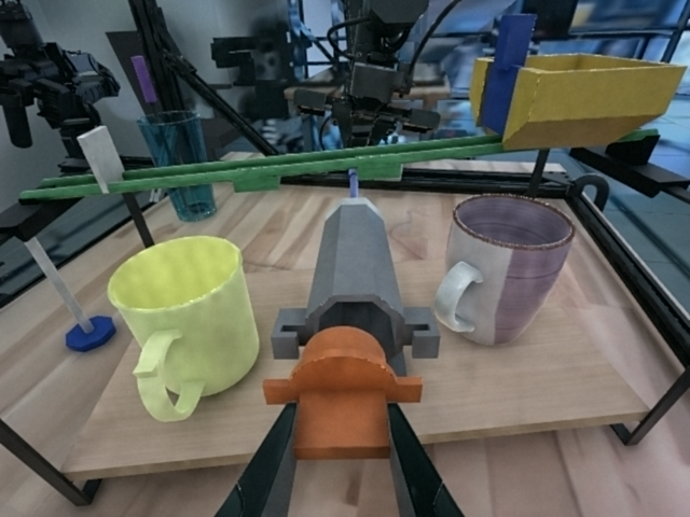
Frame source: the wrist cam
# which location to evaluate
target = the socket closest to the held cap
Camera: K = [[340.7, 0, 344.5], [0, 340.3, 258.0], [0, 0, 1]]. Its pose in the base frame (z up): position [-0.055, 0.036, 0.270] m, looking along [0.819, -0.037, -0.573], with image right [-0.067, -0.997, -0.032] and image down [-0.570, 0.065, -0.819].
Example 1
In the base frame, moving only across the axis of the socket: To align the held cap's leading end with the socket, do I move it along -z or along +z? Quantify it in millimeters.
+z, 2.8 mm
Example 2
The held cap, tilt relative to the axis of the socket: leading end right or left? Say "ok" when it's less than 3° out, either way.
ok
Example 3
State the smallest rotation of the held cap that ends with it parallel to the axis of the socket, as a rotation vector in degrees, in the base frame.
[0, 4, -1]
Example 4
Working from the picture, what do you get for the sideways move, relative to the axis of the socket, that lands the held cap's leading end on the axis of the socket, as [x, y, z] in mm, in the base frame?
[-0.1, -5.6, 2.8]
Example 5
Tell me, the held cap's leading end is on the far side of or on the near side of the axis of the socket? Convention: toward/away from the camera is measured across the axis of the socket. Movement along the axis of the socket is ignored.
Far side
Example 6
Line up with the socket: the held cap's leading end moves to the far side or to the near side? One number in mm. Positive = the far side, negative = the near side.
-3.0
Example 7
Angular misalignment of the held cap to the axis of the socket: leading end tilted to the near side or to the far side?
Near side
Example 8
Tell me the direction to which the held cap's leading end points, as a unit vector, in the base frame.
[1.00, -0.07, -0.07]
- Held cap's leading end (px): [343, 354]
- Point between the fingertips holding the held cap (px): [342, 411]
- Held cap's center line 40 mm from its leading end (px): [342, 437]
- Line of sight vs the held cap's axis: 47°
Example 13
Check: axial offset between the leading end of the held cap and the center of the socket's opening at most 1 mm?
No
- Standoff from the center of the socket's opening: 10.1 mm
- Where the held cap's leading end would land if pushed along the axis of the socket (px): [343, 340]
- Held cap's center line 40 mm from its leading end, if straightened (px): [340, 432]
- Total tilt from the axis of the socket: 4°
